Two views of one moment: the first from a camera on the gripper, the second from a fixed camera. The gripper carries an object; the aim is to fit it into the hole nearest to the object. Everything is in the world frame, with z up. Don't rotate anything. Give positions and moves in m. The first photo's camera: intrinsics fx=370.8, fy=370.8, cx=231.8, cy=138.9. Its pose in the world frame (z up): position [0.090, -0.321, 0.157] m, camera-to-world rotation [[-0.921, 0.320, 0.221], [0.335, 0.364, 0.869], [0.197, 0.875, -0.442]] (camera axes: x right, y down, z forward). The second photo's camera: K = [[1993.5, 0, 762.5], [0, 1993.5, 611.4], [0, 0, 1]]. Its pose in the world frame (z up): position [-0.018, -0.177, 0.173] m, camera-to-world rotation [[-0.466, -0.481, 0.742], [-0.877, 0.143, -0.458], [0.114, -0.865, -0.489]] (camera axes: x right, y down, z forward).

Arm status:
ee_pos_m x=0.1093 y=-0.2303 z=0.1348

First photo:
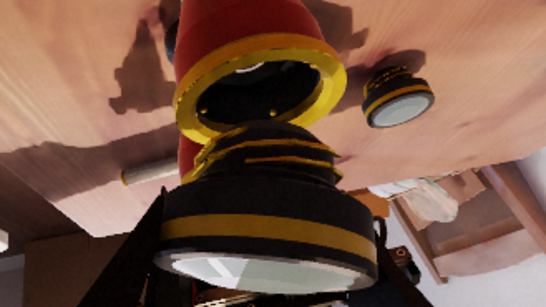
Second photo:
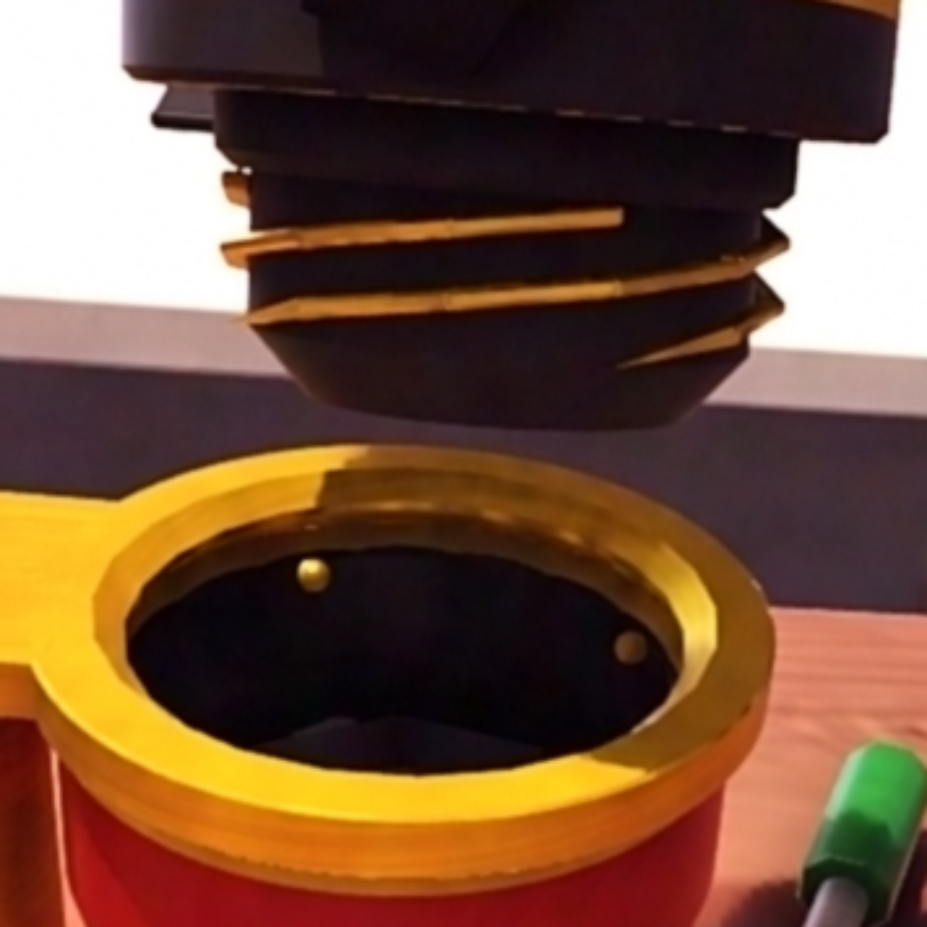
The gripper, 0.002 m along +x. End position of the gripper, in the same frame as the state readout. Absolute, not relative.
x=0.1113 y=-0.2303 z=0.1348
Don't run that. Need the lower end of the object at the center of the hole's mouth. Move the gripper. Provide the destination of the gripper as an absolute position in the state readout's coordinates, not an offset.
x=0.1093 y=-0.2243 z=0.1194
